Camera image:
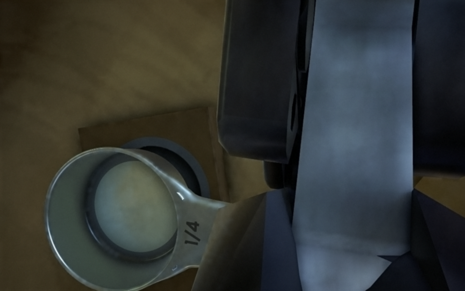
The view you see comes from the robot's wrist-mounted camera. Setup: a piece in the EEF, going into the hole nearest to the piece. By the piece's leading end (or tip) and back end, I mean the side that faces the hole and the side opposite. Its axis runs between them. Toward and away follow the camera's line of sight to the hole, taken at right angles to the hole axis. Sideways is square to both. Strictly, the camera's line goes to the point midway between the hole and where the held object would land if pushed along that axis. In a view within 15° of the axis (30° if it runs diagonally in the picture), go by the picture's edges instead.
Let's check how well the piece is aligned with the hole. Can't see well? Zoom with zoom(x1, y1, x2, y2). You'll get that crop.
zoom(80, 81, 290, 291)
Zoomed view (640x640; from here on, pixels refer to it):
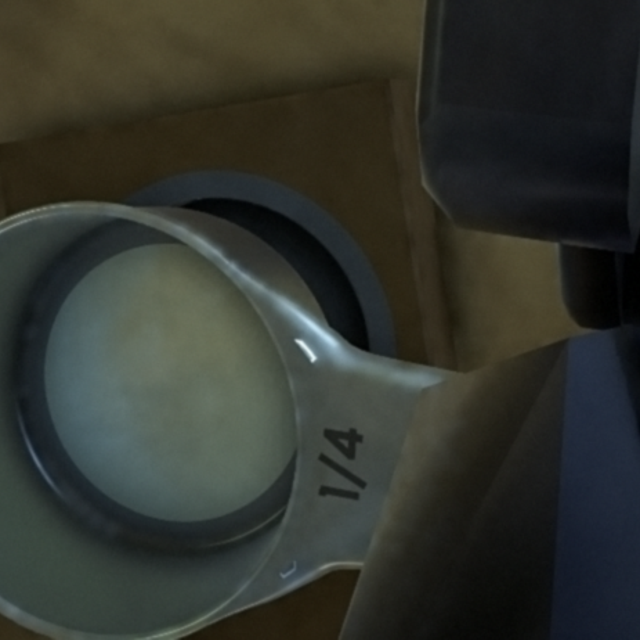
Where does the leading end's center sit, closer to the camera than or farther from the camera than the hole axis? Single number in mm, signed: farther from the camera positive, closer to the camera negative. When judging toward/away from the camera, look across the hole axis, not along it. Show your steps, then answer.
Leading end at (175, 382), hole at (221, 351)
Gap along the axis ≈ 36.2 mm
Pushed straight in, it lands at (263, 334)
Its miss has a component of 45.1 px closer to the camera
Scale that way ≈ 5.05 px/mm
Offset = 45.1 / 5.05 = 8.9 mm
Answer: -8.9
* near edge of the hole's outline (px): (350, 282)
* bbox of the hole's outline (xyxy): [80, 198, 368, 502]
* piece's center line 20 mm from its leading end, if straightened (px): (109, 418)
